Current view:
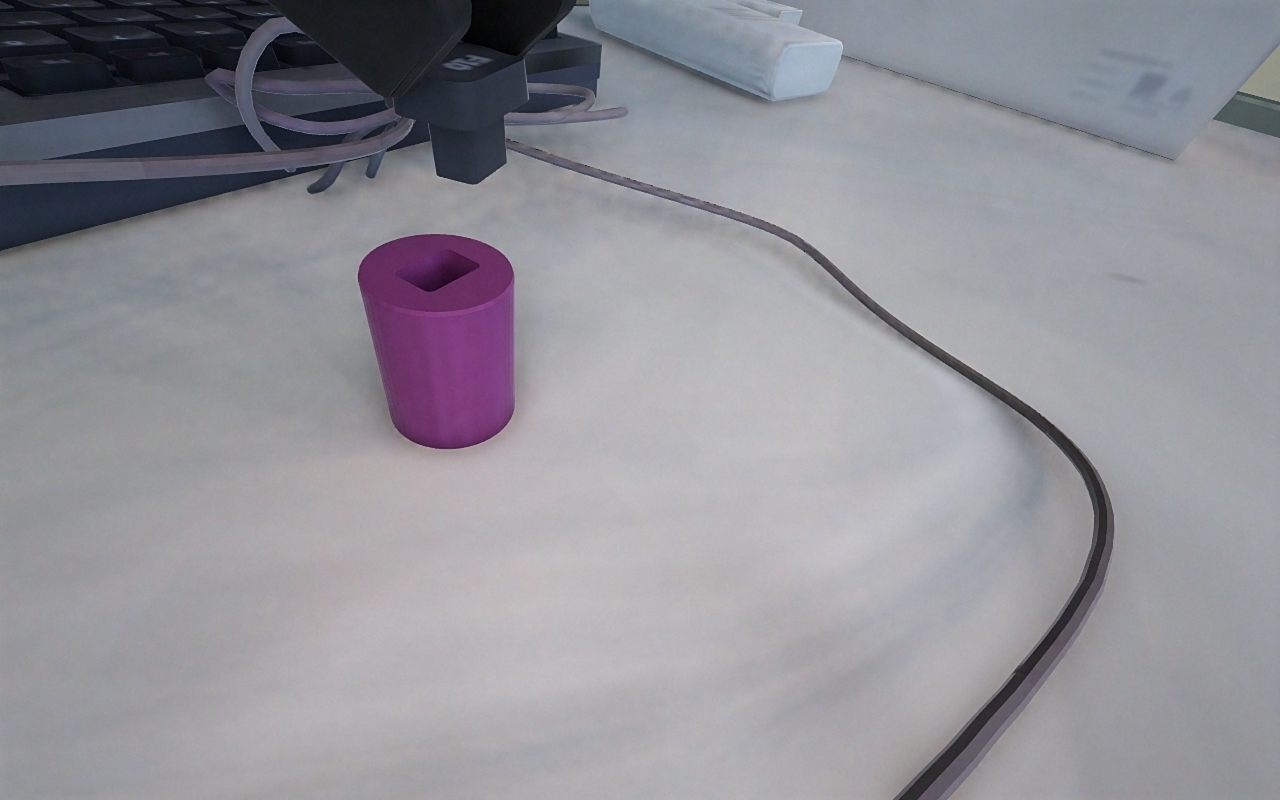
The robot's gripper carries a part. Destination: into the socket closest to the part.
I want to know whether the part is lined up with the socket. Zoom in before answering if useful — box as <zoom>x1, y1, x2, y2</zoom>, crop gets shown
<zoom>230, 10, 630, 410</zoom>
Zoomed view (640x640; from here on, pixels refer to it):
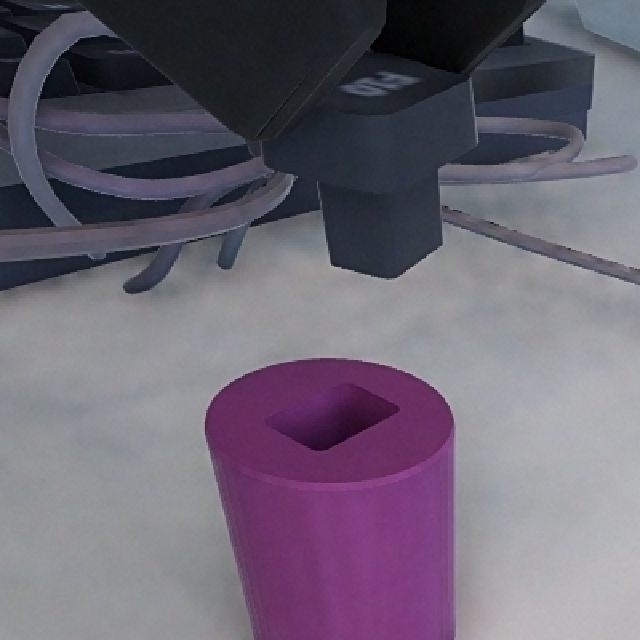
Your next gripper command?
Swing the part's back end 3° right, pivoting on its bottom. Roll it 13° clockwise, as seen from its back end. Shift the part 5.3 mm left and 1.4 mm closer to the camera. Then guide it straight in.
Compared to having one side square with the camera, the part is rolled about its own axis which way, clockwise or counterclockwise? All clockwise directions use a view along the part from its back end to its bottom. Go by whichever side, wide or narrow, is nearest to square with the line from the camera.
clockwise
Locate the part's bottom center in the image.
(388, 252)
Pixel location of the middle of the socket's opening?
(334, 415)
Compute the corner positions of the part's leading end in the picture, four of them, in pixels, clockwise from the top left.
(325, 264), (385, 226), (447, 241), (392, 281)
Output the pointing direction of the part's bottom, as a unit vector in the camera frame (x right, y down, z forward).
[-0.11, 0.70, 0.71]
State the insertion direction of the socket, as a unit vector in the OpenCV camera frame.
[-0.16, 0.71, 0.69]
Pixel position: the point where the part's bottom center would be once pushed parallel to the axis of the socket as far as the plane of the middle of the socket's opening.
(397, 406)
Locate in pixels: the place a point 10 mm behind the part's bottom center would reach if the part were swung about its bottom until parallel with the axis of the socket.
(380, 106)
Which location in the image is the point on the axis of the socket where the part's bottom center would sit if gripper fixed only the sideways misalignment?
(315, 256)
